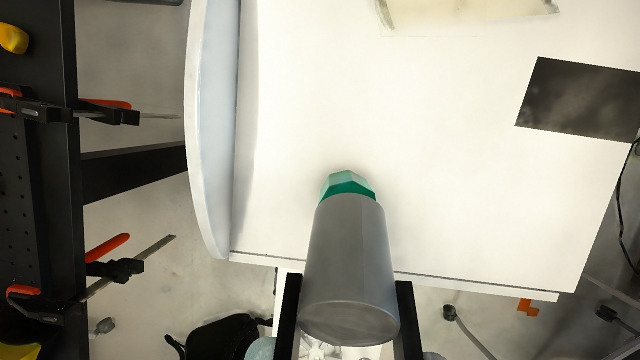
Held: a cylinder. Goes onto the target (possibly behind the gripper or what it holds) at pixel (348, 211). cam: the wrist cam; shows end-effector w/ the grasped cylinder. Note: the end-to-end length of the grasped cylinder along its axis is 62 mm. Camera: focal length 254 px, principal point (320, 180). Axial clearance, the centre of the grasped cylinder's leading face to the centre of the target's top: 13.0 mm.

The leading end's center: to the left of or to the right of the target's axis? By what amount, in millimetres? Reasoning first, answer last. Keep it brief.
Leading end at (349, 218), target at (348, 211)
Gap along the axis ≈ 13.0 mm
Pushed straight on, it lands at (347, 211)
Its miss has a component of 0.2 px to the left
Scale that way ≈ 1.53 px/mm
Offset = 0.2 / 1.53 = 0.1 mm
Answer: left, 0.1 mm

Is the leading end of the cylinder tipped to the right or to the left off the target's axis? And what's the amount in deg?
right, 9°

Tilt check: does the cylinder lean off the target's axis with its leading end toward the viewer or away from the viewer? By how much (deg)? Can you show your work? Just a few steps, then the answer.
If it were straight, the cylinder would be seen about 22° from end-on
It's seen about 47° from end-on
Its rear end leans 47 - 22 = 25° away from the viewer, so its leading end points toward the viewer
Answer: toward, 25°
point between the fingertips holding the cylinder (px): (347, 278)
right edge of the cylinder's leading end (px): (385, 216)
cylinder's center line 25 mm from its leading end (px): (348, 253)
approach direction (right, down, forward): [0.04, -0.22, 0.97]
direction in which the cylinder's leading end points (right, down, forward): [0.11, -0.62, 0.78]
